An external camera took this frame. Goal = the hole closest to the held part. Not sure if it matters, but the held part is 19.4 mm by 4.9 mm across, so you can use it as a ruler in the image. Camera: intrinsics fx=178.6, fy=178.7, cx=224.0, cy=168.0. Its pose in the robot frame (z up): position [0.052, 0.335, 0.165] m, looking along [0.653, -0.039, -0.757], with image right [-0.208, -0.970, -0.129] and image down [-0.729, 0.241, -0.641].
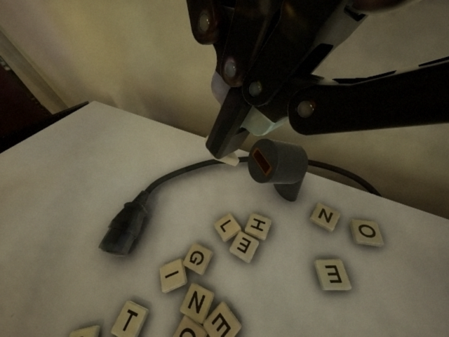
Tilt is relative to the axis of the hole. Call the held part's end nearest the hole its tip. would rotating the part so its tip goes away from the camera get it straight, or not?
no
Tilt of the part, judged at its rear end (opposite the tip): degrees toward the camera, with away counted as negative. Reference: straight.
9°
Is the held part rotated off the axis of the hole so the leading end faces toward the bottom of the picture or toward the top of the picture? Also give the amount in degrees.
11° down
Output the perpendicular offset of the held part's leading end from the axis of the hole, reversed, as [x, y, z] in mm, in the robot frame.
[5.0, 4.4, -6.1]
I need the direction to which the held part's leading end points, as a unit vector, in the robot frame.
[0.09, -0.69, -0.72]
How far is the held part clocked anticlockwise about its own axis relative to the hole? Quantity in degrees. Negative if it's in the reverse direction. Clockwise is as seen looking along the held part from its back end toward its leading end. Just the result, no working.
2
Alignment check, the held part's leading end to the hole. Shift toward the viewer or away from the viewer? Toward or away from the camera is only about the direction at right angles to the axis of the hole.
Away
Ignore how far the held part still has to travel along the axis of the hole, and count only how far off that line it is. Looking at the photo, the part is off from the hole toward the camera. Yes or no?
Yes
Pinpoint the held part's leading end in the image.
[232, 154]
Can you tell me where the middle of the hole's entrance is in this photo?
[261, 160]
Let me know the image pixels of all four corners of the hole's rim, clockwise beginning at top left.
[257, 148], [270, 166], [265, 173], [253, 155]
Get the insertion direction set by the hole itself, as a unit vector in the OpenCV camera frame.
[0.86, 0.05, 0.50]
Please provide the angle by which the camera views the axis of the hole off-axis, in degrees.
48
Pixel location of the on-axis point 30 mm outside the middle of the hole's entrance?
[229, 157]
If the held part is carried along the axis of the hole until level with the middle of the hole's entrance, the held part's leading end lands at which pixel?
[269, 158]
